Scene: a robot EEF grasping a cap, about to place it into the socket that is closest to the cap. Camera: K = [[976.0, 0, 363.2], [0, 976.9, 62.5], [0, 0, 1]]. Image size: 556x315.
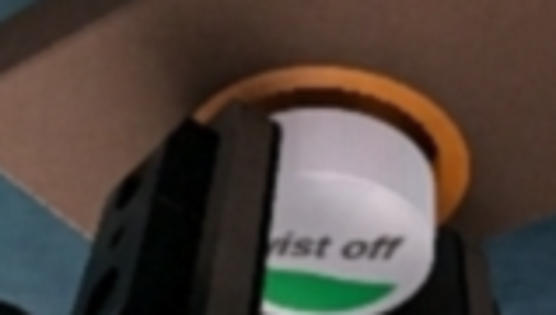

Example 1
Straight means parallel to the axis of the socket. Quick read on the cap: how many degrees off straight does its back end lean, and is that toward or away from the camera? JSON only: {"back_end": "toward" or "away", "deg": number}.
{"back_end": "toward", "deg": 3}
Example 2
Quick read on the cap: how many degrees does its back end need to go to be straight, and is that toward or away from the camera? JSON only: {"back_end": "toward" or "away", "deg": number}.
{"back_end": "away", "deg": 3}
